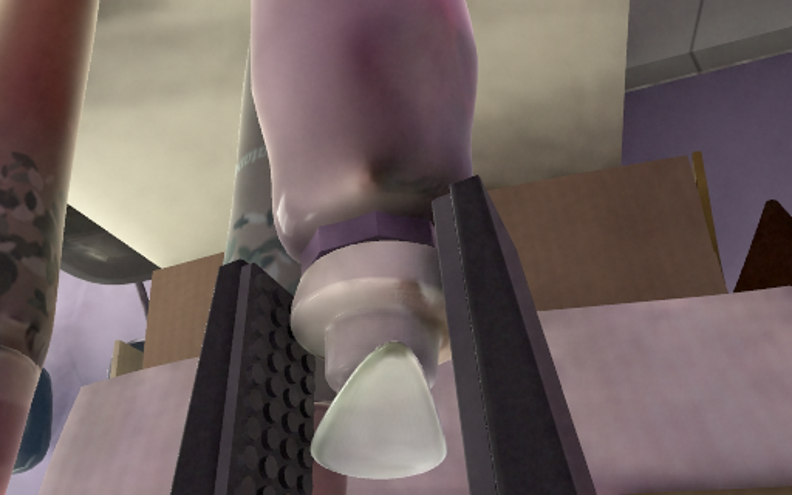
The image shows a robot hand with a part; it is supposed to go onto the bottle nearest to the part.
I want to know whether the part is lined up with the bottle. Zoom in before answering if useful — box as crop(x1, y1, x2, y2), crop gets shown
crop(200, 105, 590, 495)
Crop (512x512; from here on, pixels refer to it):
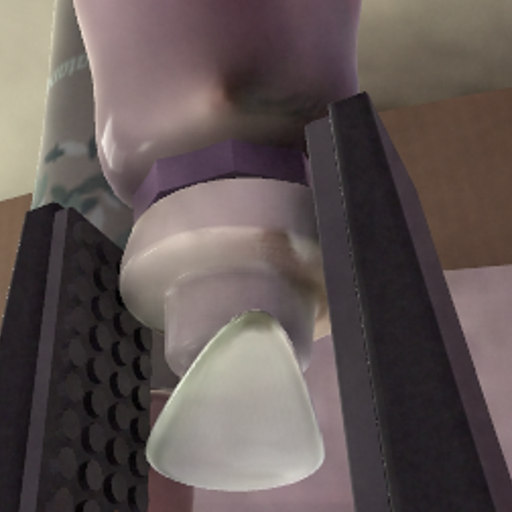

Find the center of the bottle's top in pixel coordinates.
(232, 222)

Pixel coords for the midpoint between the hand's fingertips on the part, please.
(223, 213)

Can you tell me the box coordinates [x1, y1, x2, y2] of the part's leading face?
[129, 172, 368, 307]

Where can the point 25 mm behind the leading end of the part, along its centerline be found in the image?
(247, 433)

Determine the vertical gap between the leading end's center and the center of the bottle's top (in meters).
0.005 m

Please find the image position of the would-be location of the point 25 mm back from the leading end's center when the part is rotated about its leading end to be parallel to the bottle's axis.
(268, 443)

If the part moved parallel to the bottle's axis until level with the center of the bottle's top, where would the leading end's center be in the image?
(246, 214)

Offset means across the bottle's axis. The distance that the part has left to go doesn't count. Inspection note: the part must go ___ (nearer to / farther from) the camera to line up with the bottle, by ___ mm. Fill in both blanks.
Farther from, 2 mm

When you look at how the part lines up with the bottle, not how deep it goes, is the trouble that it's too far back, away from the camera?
No

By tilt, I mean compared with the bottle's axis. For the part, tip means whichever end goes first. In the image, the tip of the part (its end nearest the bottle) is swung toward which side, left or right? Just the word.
right

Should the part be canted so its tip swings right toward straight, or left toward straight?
Left

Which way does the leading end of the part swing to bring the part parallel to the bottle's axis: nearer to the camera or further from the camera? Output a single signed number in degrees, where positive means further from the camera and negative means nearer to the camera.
-9.8

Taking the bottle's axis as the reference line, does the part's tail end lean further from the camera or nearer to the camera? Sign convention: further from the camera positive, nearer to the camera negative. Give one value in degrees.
-9.8

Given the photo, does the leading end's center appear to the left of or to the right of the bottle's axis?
Right

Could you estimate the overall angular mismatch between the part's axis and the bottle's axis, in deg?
11.1°

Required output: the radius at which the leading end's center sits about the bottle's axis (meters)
0.003 m
